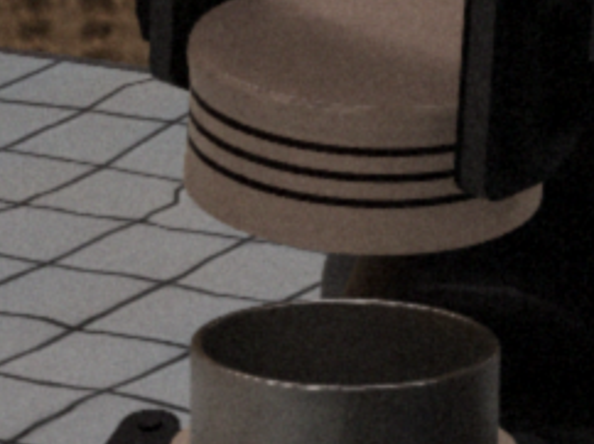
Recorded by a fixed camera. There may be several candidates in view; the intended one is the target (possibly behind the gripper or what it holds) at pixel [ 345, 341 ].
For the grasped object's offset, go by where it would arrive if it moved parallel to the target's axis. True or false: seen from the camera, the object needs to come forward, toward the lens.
False

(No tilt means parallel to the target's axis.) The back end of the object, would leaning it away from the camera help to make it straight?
Yes

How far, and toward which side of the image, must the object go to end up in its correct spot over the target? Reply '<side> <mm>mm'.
left 2.9mm

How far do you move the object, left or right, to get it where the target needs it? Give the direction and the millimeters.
2.9 mm left

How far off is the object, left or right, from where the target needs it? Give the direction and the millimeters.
2.9 mm right

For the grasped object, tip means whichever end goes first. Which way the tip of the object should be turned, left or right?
It should be turned to the right.

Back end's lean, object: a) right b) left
a

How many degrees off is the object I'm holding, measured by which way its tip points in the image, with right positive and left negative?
-2°
